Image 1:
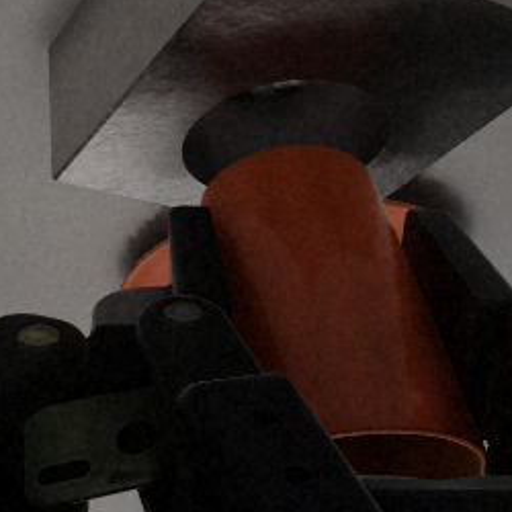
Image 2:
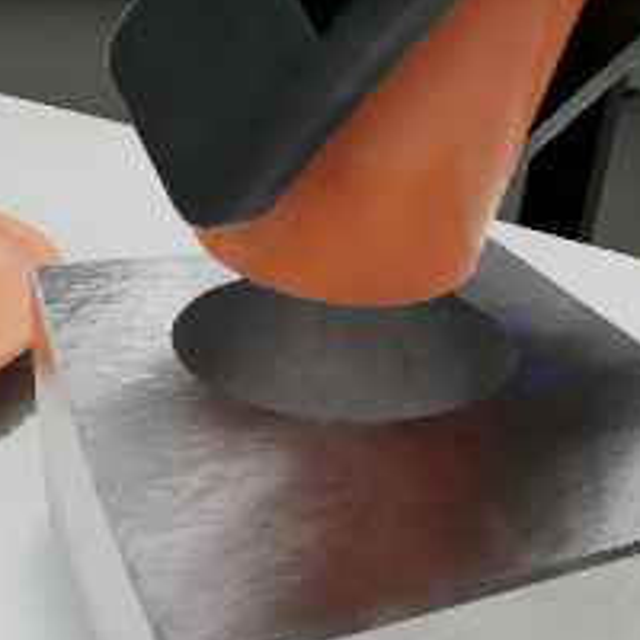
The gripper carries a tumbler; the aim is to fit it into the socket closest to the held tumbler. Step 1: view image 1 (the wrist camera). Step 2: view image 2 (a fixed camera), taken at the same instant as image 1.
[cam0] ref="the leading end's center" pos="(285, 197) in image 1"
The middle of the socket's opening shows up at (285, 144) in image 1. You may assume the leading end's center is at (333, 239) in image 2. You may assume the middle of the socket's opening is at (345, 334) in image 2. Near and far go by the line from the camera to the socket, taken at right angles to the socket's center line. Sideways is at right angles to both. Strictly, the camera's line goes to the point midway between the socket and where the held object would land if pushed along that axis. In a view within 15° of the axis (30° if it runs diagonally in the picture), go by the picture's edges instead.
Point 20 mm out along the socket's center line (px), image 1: (302, 242)
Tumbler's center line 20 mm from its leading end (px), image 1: (305, 295)
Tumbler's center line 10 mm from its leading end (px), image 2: (351, 146)
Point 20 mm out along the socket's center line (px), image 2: (366, 143)
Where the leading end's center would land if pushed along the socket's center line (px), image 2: (325, 322)
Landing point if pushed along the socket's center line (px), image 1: (277, 155)
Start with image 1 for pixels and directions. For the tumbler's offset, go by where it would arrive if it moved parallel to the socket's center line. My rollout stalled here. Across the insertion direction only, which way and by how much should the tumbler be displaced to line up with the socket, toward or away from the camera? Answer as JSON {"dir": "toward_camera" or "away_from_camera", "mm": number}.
{"dir": "toward_camera", "mm": 3}
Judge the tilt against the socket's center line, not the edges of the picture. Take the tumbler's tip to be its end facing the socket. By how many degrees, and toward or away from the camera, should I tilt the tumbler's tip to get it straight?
5.7 degrees, toward the camera.
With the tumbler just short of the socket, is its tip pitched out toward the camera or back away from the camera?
Back away from the camera
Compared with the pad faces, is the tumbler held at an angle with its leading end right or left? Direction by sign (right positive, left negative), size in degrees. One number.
-3.4
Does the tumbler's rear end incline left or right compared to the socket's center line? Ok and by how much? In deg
1.5° right
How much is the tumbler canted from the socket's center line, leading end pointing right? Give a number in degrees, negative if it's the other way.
-1.5
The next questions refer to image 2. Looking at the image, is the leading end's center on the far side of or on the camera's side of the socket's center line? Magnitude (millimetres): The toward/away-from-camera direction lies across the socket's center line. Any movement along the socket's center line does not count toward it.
3 mm to the far side
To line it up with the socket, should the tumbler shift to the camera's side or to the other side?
the camera's side
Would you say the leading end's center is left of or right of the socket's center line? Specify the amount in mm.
2 mm left
